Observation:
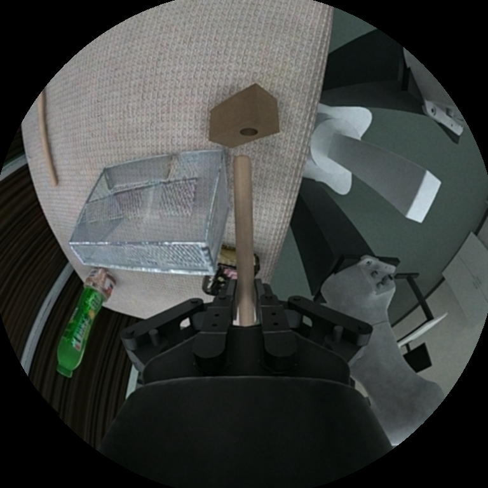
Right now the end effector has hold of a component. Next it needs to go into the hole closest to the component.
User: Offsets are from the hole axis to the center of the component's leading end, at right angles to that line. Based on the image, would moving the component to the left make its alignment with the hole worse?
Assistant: Yes
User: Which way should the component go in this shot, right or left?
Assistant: It should go right.
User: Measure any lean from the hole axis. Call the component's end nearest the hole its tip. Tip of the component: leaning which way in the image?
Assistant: Left
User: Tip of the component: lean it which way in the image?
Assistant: Right
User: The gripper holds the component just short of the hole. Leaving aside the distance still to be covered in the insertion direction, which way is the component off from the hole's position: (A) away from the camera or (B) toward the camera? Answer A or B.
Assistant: B
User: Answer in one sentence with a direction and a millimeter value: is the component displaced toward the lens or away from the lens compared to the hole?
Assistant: It is displaced 4.6 mm toward the lens.
